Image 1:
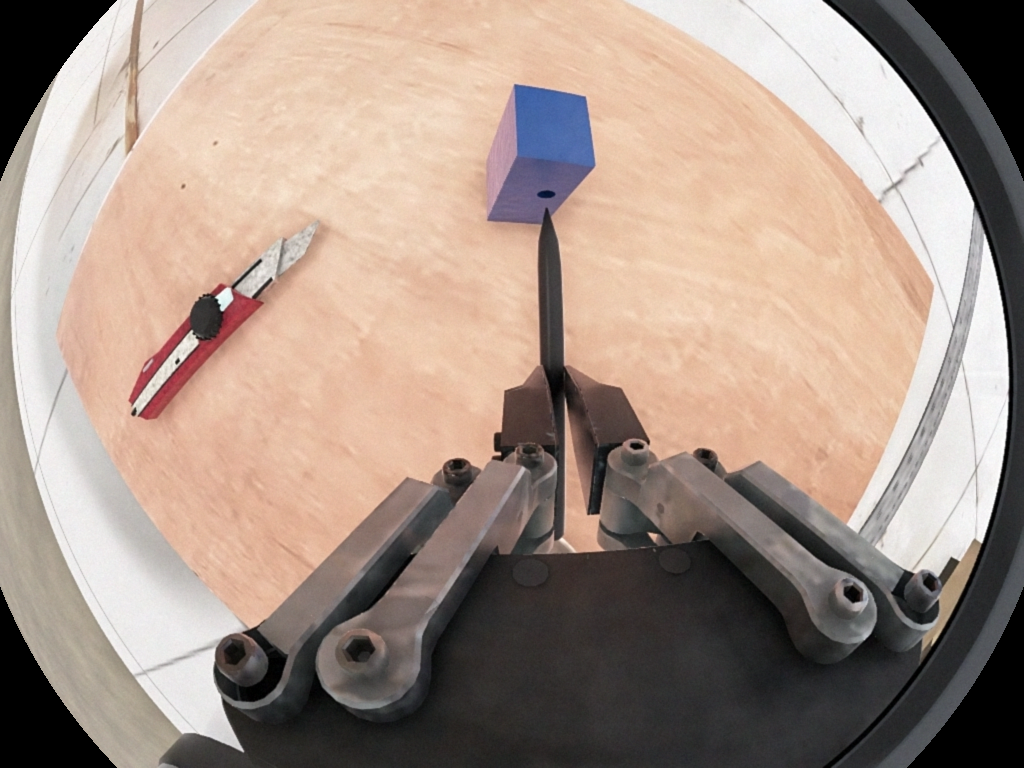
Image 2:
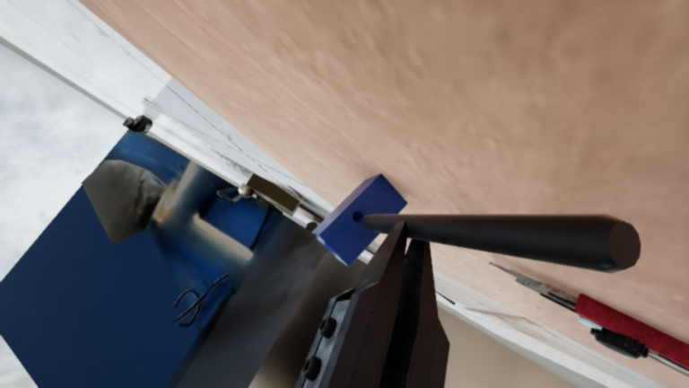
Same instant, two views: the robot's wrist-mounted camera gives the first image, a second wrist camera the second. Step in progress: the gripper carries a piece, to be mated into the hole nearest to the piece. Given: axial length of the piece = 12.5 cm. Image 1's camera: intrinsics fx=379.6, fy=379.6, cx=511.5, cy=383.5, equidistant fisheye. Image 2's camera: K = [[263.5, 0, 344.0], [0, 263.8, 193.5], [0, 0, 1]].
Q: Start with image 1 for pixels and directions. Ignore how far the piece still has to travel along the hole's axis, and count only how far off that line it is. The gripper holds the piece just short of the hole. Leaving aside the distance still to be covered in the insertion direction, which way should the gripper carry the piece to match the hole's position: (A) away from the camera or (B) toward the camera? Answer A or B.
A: A
